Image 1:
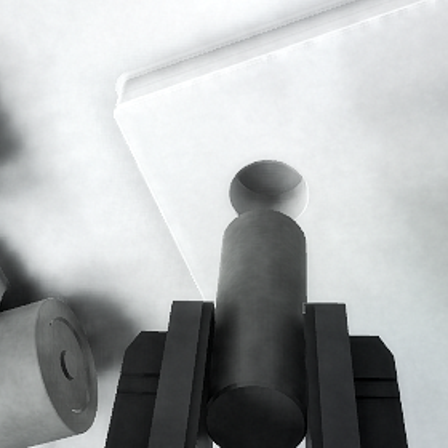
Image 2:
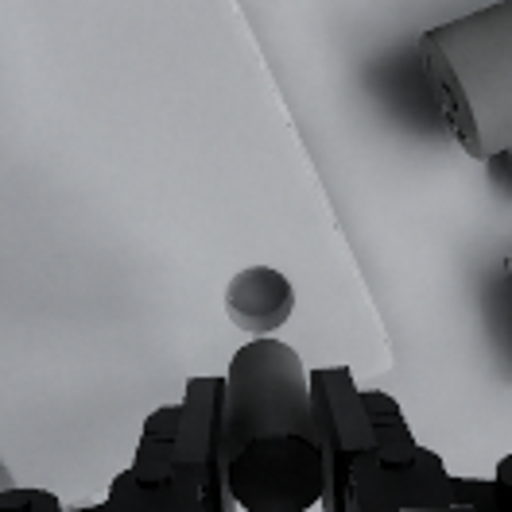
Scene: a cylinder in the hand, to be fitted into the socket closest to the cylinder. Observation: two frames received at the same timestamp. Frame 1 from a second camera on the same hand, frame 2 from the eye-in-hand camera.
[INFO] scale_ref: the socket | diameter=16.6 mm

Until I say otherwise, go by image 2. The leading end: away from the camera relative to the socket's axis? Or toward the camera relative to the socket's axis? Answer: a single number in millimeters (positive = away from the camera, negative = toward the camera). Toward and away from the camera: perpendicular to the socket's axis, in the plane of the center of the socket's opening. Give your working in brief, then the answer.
Image 2: leading end at (265, 373), socket at (258, 300)
Image 1: leading end at (264, 243), socket at (268, 194)
Let g be the gap along the axis, d the offset away from image 2's camera, and s the offset to the right in image 2
s ≈ -0.2 mm
In image 2 it looks 15.6 mm out along the axis: 0.28 g + 0.96 d = 15.6
In image 1 it looks 9.3 mm out along the axis: 0.51 g - 0.85 d + 0.07 s = 9.3
Solving: g = 30.5 mm, d = 7.4 mm
Final answer: 7.4
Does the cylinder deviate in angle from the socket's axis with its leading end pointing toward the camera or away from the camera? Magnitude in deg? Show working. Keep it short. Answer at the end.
If it were straight, the cylinder would be seen about 21° from end-on
It's seen about 20° from end-on
Its rear end leans 21 - 20 = 1° toward the camera, so its leading end points away from the camera
Final answer: Away, 1°
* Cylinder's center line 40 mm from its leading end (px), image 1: (257, 383)
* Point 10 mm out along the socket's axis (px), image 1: (267, 219)
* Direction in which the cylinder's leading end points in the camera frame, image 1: [0.12, -0.47, 0.87]
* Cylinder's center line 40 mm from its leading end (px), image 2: (274, 453)
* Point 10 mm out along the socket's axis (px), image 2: (259, 312)
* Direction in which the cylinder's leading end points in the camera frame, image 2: [-0.04, -0.28, 0.96]
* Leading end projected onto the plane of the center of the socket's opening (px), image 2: (261, 329)
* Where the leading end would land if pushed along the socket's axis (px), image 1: (268, 164)
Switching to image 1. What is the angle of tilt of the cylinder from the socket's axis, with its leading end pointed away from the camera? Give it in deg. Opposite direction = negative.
-1
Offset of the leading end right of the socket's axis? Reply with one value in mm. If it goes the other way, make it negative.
-0.4
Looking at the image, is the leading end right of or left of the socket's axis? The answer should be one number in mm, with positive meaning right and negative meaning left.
-0.4
